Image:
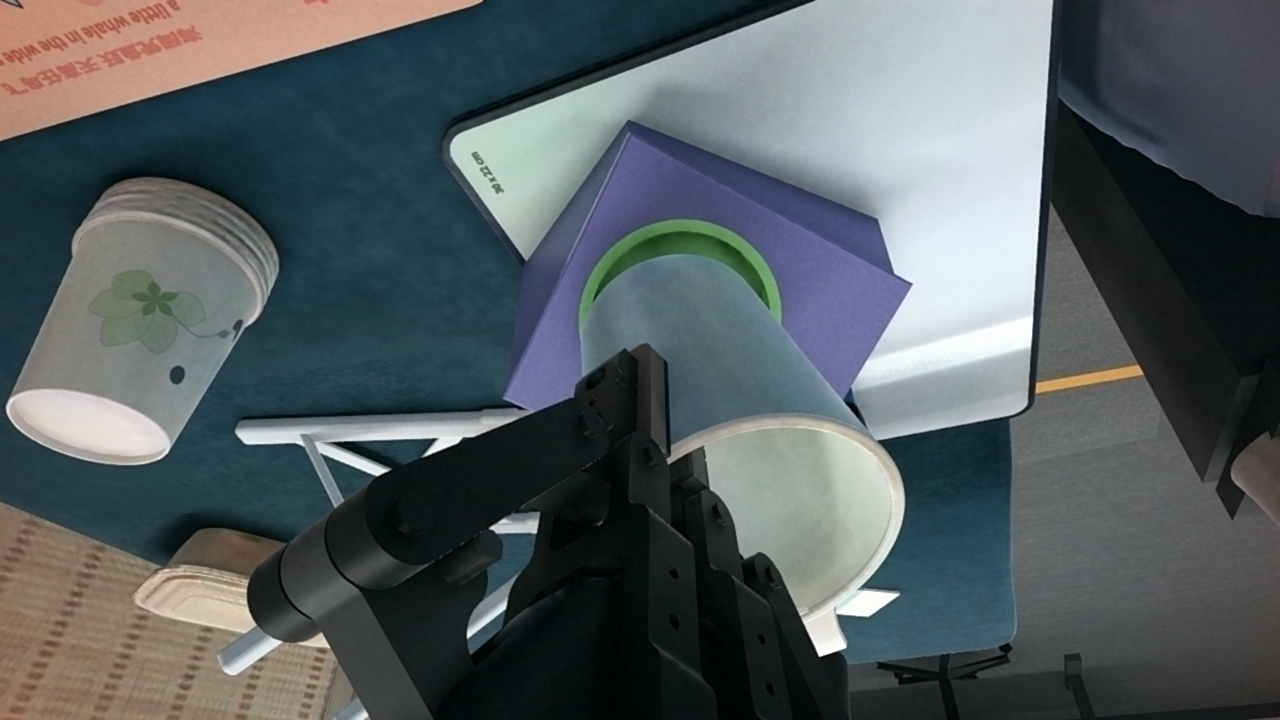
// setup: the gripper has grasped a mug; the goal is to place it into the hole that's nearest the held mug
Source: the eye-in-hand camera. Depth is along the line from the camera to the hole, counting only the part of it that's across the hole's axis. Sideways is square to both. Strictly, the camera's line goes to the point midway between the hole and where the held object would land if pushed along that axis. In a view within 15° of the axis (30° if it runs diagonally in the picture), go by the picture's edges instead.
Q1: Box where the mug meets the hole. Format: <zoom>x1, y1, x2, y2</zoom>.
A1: <zoom>500, 170, 990, 660</zoom>
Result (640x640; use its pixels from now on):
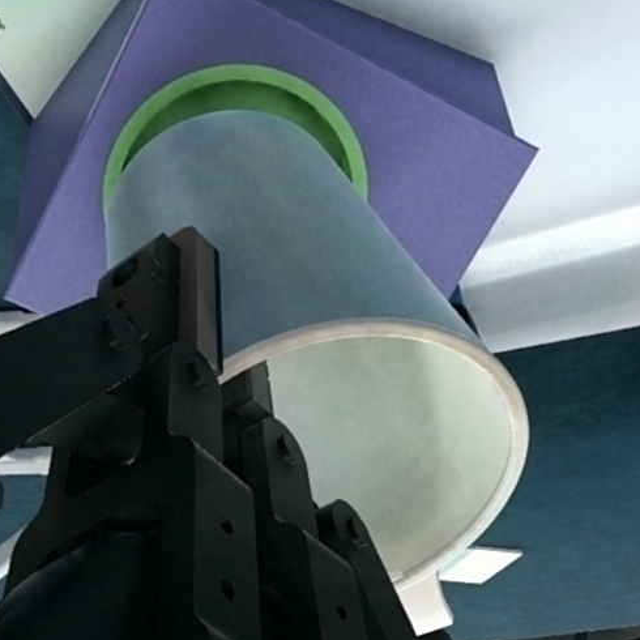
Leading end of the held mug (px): [223, 215]
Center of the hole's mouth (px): [236, 199]
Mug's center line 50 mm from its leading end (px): [267, 327]
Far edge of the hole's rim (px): [284, 298]
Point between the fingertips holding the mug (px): [183, 300]
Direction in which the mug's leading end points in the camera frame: [-0.16, -0.54, 0.82]
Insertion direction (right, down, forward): [-0.07, -0.28, 0.96]
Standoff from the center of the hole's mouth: 10 mm
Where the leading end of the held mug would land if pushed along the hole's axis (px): [219, 206]

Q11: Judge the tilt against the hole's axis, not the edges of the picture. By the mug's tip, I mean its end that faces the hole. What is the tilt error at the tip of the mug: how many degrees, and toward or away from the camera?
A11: 17° toward the camera

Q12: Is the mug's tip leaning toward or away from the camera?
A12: It's leaning toward the camera.
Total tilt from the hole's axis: 18 degrees
